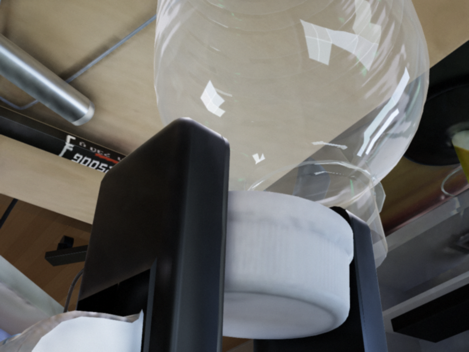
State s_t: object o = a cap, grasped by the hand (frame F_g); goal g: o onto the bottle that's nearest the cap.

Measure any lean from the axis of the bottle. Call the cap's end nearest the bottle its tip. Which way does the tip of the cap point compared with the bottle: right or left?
Right
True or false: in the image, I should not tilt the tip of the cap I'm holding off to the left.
False
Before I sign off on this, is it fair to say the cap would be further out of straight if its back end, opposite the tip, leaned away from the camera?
Yes
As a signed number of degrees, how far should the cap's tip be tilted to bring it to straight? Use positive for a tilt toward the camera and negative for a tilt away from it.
-7°
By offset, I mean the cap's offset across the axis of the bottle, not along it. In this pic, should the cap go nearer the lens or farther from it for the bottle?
Farther
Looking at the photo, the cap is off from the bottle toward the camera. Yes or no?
Yes
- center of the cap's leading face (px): (254, 235)
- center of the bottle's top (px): (311, 213)
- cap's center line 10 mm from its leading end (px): (250, 302)
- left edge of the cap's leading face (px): (161, 234)
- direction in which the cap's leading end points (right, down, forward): [0.07, -0.87, 0.50]
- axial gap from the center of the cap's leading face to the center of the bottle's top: 14 mm
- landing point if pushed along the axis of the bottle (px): (248, 162)
